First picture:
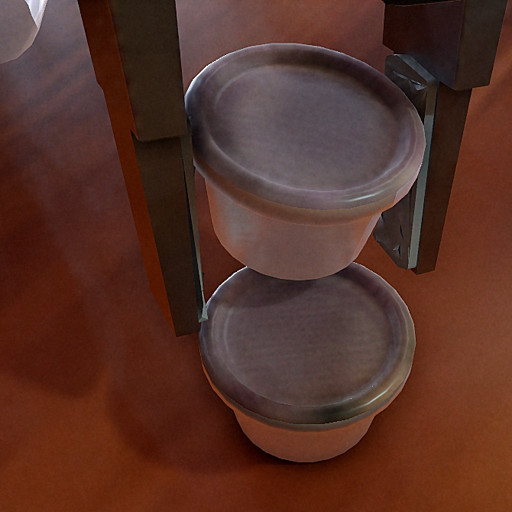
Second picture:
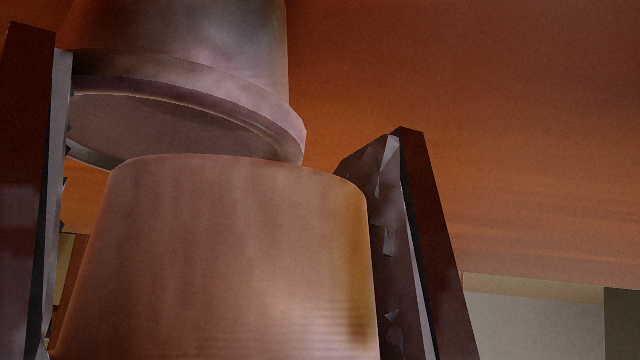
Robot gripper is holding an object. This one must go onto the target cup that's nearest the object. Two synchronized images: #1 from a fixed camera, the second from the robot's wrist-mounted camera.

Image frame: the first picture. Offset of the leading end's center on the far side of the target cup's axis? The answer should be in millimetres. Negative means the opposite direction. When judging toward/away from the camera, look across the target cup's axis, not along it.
+19

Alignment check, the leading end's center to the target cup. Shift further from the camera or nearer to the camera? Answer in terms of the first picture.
nearer

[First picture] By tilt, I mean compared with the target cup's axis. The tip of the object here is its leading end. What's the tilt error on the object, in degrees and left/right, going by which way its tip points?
6° left

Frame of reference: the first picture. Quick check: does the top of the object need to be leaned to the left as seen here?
Yes.

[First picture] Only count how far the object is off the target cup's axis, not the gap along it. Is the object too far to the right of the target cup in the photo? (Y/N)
N

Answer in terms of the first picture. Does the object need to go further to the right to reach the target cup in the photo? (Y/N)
Y

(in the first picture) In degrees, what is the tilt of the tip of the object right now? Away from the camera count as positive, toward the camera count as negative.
+2°
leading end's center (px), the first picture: (289, 223)
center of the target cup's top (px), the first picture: (308, 328)
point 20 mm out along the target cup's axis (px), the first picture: (311, 254)
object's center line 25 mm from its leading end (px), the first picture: (307, 119)
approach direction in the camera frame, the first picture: [-0.06, 0.58, 0.81]
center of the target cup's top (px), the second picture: (161, 147)
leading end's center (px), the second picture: (241, 182)
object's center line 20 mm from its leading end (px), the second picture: (223, 353)
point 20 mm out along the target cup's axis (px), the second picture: (134, 285)
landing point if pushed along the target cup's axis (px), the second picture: (250, 120)
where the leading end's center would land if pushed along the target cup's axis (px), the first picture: (289, 252)

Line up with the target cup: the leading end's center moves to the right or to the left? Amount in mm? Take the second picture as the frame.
left, 11 mm
